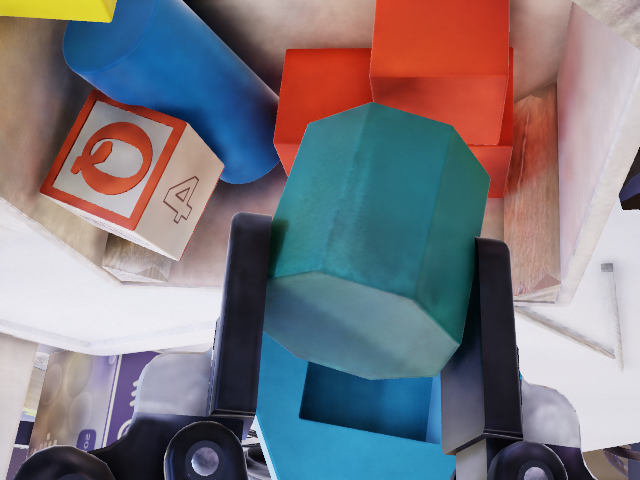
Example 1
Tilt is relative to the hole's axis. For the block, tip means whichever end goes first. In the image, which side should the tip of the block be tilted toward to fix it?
Right

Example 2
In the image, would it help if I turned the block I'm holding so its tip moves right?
Yes

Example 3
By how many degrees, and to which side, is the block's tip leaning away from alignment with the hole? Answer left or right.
3 degrees, left

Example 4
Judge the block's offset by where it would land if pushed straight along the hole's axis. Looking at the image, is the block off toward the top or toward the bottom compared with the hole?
It's off toward the top of the image.

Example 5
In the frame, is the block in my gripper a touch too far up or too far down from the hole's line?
up

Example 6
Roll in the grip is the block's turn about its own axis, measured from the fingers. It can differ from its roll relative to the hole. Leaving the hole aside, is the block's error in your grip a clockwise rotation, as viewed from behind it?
Yes

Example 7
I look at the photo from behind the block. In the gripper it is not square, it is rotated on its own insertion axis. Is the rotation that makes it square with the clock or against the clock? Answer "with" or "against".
against

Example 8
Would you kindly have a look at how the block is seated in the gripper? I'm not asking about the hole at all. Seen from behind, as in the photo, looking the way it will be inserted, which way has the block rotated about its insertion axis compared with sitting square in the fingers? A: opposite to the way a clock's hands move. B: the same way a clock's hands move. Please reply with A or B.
B

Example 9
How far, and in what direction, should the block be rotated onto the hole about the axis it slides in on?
7 degrees counterclockwise

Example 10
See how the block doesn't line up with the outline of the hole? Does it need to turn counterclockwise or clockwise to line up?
counterclockwise

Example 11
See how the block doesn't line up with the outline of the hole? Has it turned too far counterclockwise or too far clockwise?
clockwise

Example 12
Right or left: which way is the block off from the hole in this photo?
It's off to the left.

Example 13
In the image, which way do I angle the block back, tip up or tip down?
Tip up
